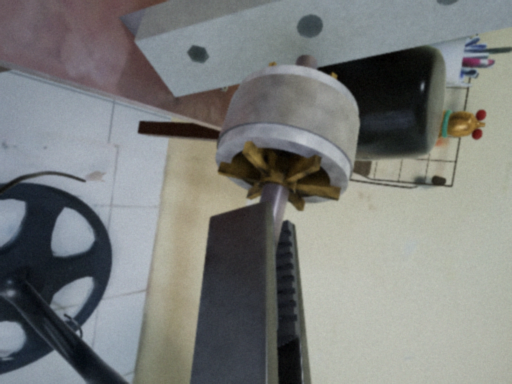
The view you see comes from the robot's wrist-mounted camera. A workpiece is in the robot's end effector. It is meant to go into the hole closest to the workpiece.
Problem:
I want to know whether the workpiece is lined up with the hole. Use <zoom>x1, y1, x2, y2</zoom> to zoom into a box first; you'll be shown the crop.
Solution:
<zoom>220, 0, 370, 150</zoom>
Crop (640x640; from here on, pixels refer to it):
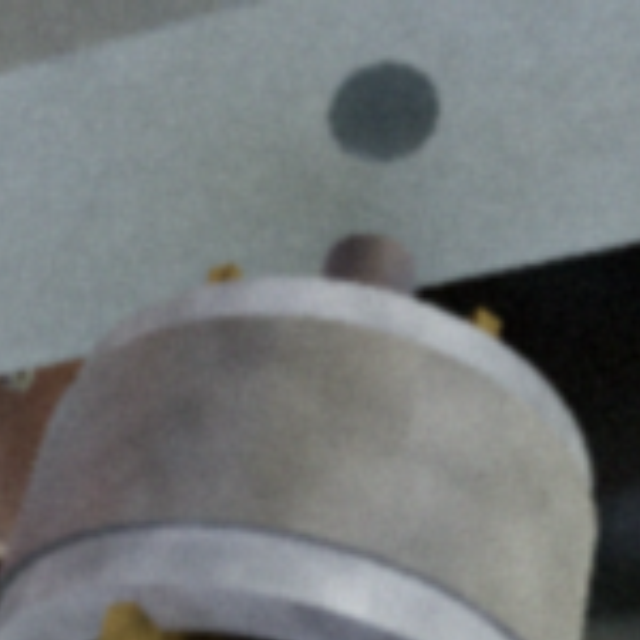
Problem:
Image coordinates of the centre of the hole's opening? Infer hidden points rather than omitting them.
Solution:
[383, 114]
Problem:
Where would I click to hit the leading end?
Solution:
[370, 270]
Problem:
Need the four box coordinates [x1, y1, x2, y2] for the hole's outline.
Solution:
[329, 61, 439, 162]
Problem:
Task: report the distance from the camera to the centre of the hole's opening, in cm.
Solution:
18.4 cm
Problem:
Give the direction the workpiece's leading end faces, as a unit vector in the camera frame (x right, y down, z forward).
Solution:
[0.24, -0.89, 0.38]
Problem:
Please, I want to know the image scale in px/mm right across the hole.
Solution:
8.6
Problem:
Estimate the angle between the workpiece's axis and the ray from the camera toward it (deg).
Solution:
45°
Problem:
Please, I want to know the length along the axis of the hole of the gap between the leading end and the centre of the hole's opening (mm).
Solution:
32.3 mm
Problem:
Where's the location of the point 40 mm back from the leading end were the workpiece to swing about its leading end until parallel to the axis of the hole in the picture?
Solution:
[373, 576]
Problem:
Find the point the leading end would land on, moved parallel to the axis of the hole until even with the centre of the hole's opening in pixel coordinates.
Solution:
[368, 77]
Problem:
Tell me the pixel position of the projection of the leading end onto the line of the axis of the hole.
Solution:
[387, 306]
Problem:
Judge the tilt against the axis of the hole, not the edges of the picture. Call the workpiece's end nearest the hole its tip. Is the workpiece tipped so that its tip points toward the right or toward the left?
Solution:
Its tip points toward the right.
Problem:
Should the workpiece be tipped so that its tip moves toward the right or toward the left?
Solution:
Its tip should move toward the left.
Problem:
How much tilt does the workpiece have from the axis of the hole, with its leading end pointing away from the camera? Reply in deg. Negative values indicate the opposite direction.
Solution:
-4
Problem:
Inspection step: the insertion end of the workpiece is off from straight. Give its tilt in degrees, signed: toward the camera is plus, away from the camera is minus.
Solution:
4°
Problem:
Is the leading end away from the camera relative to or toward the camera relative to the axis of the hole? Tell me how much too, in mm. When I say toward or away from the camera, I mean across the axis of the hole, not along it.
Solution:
Toward, 4.7 mm
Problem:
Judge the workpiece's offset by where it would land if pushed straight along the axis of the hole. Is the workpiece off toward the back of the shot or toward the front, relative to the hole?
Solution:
Toward the front
